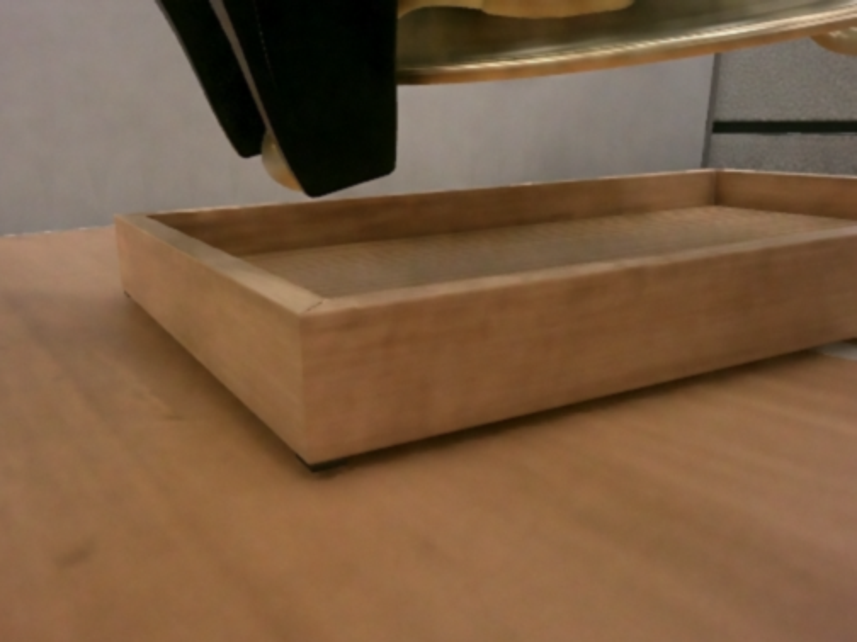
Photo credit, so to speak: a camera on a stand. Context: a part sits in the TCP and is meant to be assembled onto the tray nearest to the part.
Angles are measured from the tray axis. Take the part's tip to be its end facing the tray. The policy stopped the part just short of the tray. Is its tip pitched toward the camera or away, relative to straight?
Its tip is pitched away from the camera.

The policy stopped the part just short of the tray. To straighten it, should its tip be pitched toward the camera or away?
Its tip should be pitched toward the camera.

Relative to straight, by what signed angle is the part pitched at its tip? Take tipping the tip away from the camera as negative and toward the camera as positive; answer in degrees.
-10°

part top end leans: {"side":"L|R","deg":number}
{"side":"L","deg":5}

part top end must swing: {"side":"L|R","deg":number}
{"side":"R","deg":5}

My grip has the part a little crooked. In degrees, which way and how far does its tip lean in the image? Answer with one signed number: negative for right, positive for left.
-5°
